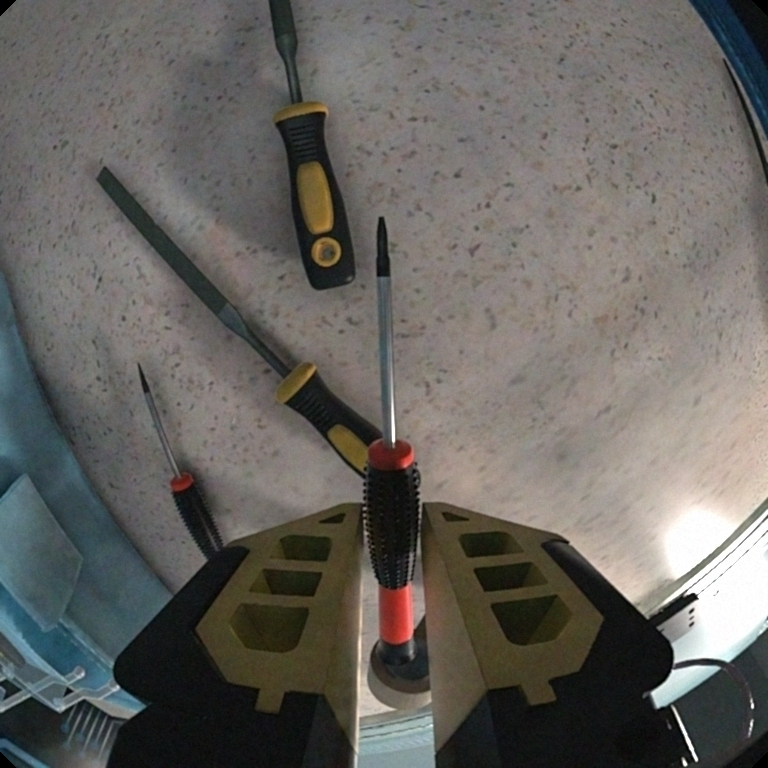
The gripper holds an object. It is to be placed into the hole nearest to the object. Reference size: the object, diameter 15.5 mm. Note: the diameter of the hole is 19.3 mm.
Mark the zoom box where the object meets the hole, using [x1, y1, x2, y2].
[320, 560, 470, 710]
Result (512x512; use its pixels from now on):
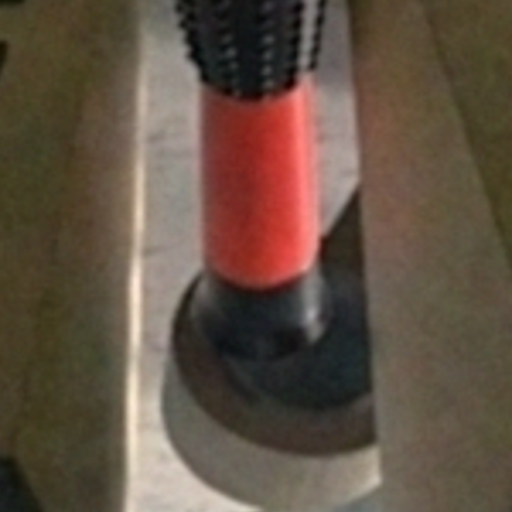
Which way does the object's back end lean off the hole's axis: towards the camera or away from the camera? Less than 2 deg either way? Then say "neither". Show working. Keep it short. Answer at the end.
If it were straight, the object would be seen about 29° from end-on
It's seen about 28° from end-on
Its back end leans 29 - 28 = 1° towards the camera, so its leading end points away from the camera
Answer: neither
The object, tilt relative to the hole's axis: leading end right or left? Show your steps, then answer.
Leading end at (261, 312)
50 mm back along its center line: (253, 50)
If it were straight, that would be at (323, 48)
The difference has a component of 67.2 px left
At about 11.47 px/mm, that's 67.2 / 11.47 = 5.9 mm
Its back end leans asin(5.9 / 50) = 7° that way, so its leading end points right
Answer: Right
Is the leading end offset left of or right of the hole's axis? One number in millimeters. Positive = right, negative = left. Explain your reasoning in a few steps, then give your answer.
Leading end at (261, 312), hole at (310, 339)
Gap along the axis ≈ 0.8 mm
Pushed straight in, it lands at (260, 315)
Its miss has a component of 54.2 px left
Scale that way ≈ 8.78 px/mm
Offset = 54.2 / 8.78 = 6.2 mm
Answer: -6.2
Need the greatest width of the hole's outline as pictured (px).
171 px
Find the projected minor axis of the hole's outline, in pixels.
138 px
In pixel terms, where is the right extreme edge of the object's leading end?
(328, 324)
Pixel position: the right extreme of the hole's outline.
(393, 356)
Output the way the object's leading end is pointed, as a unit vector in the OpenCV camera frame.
[0.04, 0.94, 0.34]
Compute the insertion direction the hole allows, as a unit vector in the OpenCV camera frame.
[-0.09, 0.94, 0.34]
